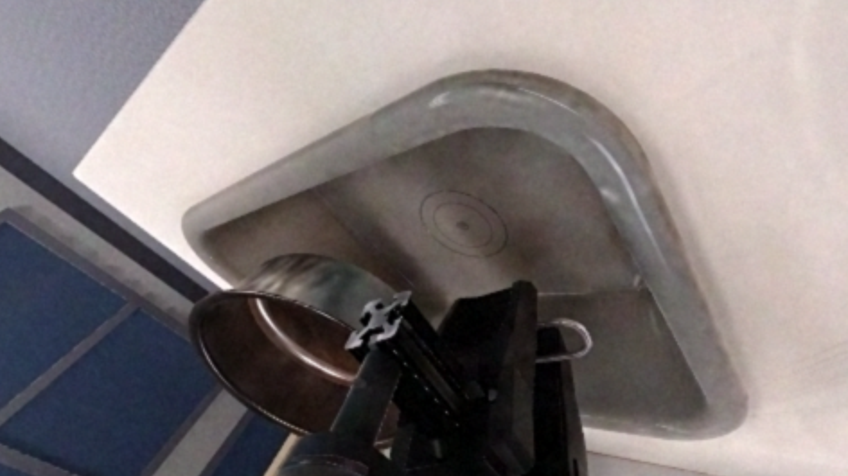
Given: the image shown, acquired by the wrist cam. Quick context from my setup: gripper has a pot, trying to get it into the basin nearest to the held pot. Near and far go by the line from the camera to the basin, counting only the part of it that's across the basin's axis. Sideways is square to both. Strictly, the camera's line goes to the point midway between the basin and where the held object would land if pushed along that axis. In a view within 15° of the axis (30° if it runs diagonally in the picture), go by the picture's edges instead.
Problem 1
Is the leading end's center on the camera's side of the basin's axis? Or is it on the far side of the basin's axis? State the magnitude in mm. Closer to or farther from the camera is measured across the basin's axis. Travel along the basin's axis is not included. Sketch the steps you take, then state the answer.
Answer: Leading end at (342, 321), basin at (411, 324)
Gap along the axis ≈ 8.4 mm
Pushed straight in, it lands at (353, 305)
Its miss has a component of 11.5 px away from the camera
Scale that way ≈ 0.83 px/mm
Offset = 11.5 / 0.83 = 13.9 mm
Answer: 13.9 mm to the far side
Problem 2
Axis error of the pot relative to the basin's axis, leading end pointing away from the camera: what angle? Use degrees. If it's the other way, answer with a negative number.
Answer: +11
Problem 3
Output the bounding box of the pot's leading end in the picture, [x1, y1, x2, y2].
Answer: [258, 250, 429, 379]
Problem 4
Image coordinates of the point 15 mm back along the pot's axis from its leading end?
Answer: (322, 351)
